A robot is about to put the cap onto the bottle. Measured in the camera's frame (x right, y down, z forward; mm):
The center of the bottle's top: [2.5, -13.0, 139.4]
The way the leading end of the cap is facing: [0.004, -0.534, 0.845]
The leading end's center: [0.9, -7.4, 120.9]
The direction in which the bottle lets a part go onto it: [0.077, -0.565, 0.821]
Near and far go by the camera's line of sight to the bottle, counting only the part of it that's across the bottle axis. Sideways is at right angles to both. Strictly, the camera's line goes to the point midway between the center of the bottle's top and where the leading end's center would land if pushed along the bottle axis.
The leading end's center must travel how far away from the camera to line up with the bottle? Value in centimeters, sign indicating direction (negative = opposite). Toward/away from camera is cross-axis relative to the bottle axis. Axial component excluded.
0.58
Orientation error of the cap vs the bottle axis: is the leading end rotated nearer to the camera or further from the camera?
further
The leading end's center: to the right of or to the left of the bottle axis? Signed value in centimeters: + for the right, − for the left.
-0.08
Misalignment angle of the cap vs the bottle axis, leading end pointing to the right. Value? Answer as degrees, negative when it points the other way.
-3.9
